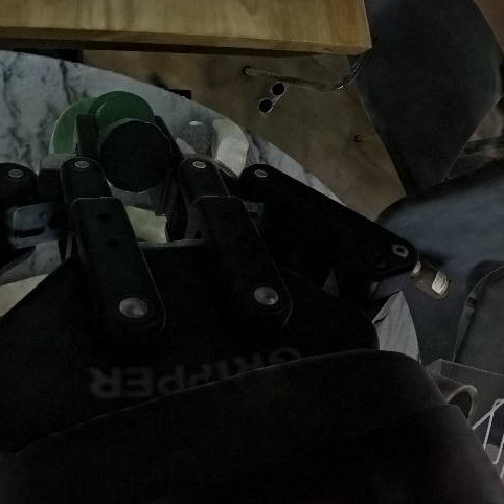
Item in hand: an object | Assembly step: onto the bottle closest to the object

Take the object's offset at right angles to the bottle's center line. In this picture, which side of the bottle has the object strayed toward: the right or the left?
It has strayed toward the left.
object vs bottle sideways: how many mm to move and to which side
1.5 mm, right
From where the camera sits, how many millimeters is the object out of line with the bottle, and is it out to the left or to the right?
1.5 mm, to the left
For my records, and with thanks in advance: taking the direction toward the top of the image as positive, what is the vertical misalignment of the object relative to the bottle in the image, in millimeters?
-11.3 mm
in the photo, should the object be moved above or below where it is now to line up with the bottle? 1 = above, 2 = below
1
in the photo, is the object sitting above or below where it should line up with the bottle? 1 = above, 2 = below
2
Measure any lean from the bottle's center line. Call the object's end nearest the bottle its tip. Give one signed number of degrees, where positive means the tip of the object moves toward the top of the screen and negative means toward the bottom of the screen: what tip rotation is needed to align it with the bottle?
-10
